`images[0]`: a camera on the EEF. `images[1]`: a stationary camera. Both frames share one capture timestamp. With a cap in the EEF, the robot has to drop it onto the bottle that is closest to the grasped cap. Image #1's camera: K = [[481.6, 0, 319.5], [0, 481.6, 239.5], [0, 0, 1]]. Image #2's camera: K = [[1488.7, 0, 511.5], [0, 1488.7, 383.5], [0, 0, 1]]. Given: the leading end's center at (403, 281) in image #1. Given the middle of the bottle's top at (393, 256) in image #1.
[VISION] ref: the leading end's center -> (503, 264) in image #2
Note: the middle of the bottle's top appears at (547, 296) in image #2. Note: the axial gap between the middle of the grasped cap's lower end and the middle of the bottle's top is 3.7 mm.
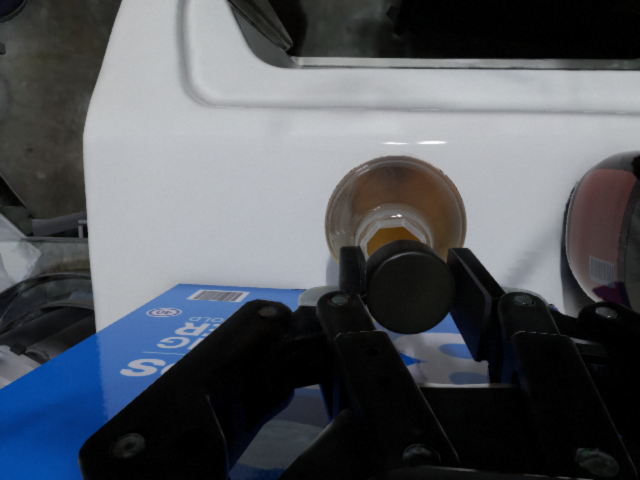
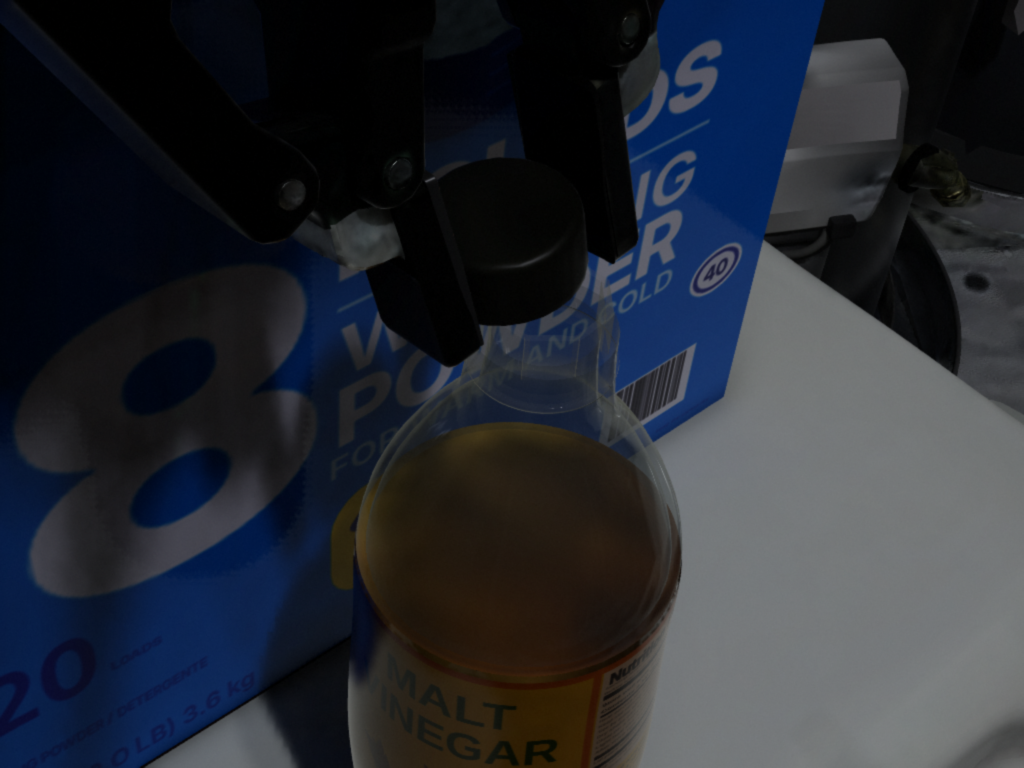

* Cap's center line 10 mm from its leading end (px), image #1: (409, 290)
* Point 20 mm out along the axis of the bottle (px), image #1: (393, 269)
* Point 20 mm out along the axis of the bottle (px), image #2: (558, 207)
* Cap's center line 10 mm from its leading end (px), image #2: (499, 223)
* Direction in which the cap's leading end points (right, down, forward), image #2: [0.07, 0.65, 0.76]
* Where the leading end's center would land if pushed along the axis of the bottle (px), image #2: (502, 280)
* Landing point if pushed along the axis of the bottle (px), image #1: (403, 278)
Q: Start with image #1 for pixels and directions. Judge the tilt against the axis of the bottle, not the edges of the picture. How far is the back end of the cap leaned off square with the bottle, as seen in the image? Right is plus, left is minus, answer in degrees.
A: 9°
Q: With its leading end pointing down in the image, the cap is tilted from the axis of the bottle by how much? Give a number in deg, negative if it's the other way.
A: -2
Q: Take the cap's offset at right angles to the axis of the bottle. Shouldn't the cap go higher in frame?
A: Yes
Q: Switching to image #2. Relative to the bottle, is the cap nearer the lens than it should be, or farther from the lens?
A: Farther
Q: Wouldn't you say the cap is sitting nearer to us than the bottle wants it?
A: No
